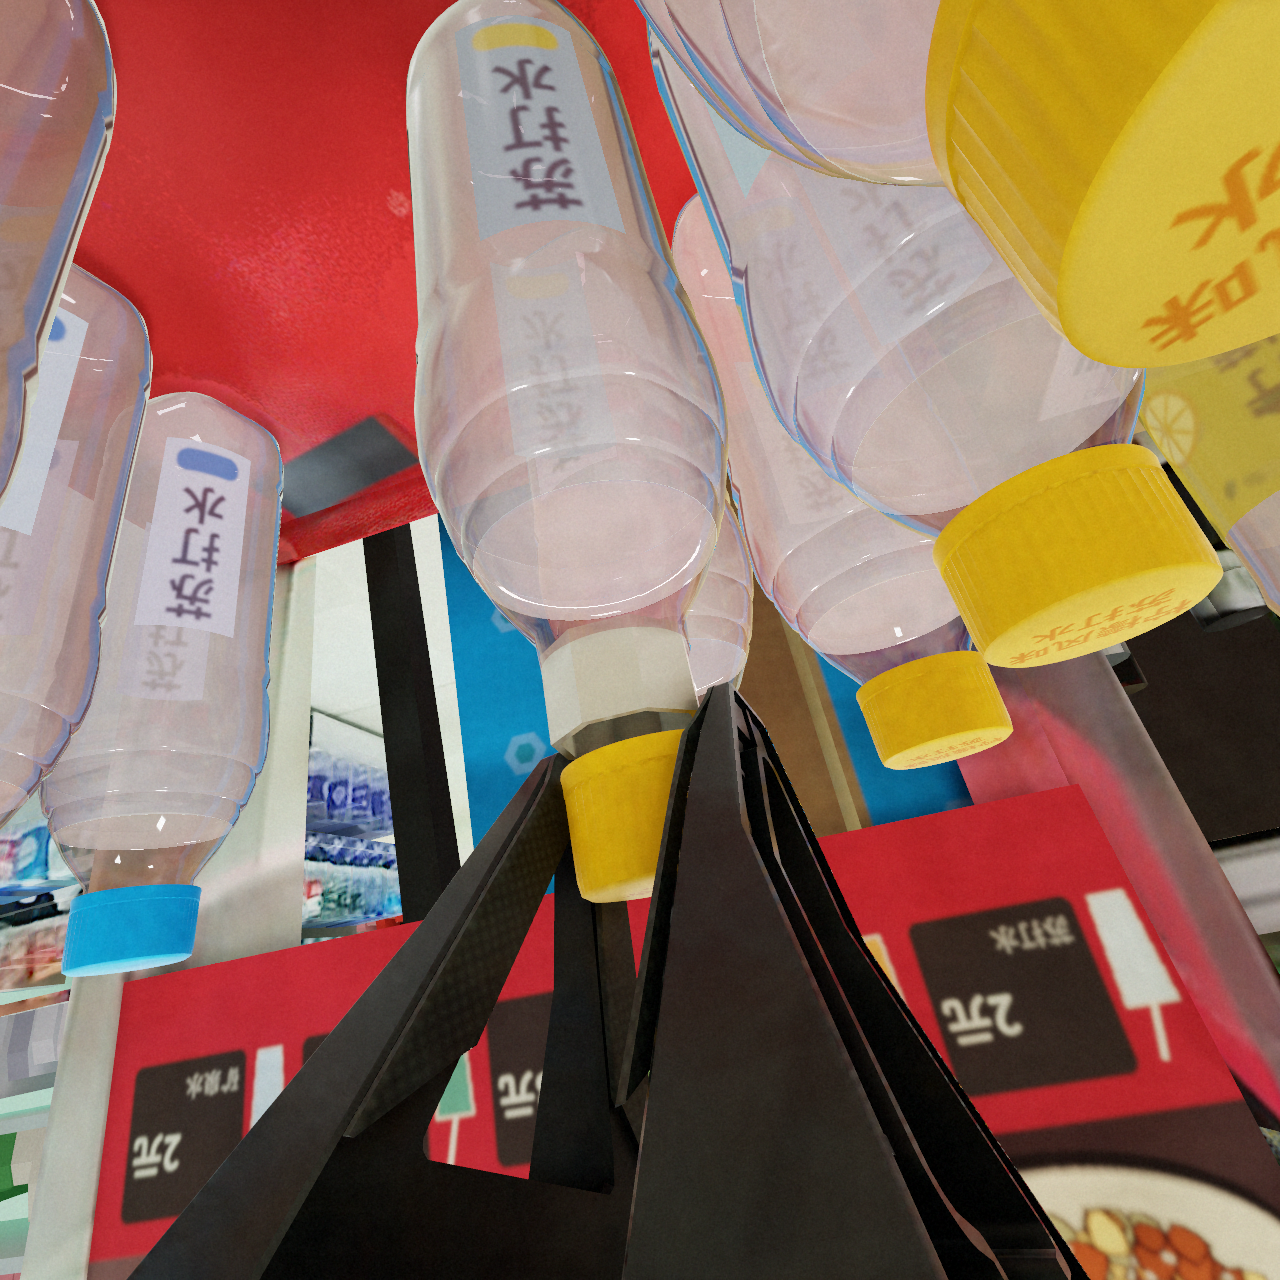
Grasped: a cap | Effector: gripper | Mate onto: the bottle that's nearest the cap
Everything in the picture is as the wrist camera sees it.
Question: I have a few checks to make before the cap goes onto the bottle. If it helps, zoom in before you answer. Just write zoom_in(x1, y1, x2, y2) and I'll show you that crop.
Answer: zoom_in(500, 560, 870, 930)
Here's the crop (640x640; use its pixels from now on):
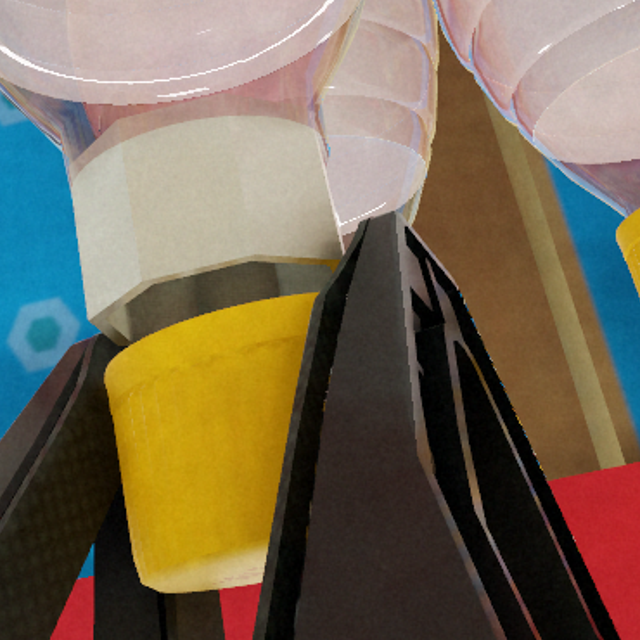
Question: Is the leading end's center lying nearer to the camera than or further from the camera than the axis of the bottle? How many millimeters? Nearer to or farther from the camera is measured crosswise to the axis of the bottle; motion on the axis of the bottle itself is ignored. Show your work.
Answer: Leading end at (269, 350), bottle at (225, 305)
Gap along the axis ≈ 4.4 mm
Pushed straight on, it lands at (260, 306)
Its miss has a component of 7.6 px further from the camera
Scale that way ≈ 3.09 px/mm
Offset = 7.6 / 3.09 = 2.5 mm
Final answer: Further, 2.5 mm
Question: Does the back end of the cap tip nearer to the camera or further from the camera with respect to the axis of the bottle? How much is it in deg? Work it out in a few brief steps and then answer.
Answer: If it were straight, the cap would be seen about 75° from end-on
It's seen about 75° from end-on
Its back end leans 75 - 75 = 0°
Final answer: 0°
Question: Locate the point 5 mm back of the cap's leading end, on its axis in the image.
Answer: (279, 402)
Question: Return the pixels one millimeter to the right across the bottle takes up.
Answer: 10.6
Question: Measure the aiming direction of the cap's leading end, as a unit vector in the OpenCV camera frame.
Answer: [-0.18, -0.88, 0.44]
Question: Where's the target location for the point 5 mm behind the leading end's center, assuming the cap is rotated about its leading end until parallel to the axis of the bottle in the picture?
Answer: (279, 402)
